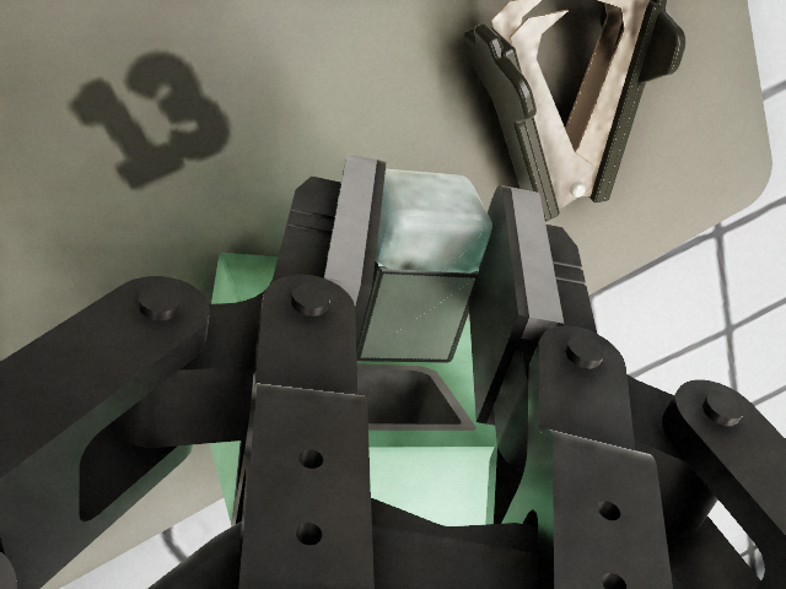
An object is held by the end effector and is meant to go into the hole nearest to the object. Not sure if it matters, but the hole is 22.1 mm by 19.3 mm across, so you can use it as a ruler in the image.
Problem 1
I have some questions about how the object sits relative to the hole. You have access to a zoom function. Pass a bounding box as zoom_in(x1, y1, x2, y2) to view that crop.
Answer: zoom_in(170, 150, 560, 540)
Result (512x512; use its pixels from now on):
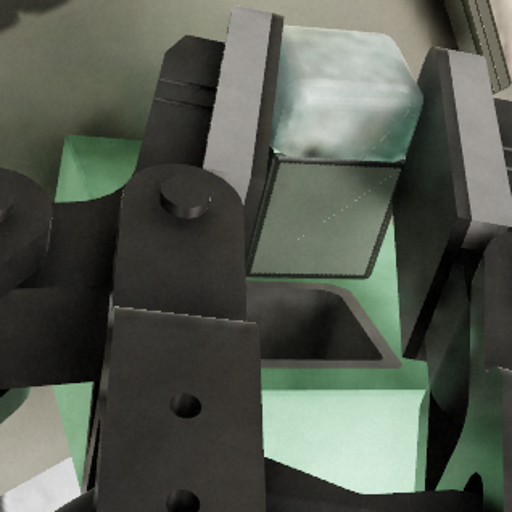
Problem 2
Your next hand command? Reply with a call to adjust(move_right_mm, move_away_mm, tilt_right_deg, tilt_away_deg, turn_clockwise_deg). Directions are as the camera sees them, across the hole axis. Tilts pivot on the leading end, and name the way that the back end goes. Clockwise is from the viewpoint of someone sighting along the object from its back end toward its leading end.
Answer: adjust(2.6, -6.1, -2, 13, -3)
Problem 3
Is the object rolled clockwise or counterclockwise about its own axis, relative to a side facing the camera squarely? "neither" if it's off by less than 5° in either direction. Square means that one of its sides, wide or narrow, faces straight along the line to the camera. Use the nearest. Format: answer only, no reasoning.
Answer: Counterclockwise
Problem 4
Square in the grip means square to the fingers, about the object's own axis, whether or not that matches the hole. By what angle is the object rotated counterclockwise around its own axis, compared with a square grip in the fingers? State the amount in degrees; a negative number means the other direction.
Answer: 15
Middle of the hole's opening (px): (291, 322)
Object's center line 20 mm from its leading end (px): (325, 131)
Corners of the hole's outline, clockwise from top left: (200, 285), (336, 290), (385, 360), (238, 359)
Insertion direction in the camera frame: [-0.22, 0.89, 0.39]
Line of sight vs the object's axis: 51°
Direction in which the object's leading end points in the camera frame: [-0.22, 0.78, 0.59]
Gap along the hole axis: 9.5 mm
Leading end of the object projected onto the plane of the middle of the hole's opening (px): (278, 298)
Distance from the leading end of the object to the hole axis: 6.7 mm
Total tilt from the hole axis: 13°
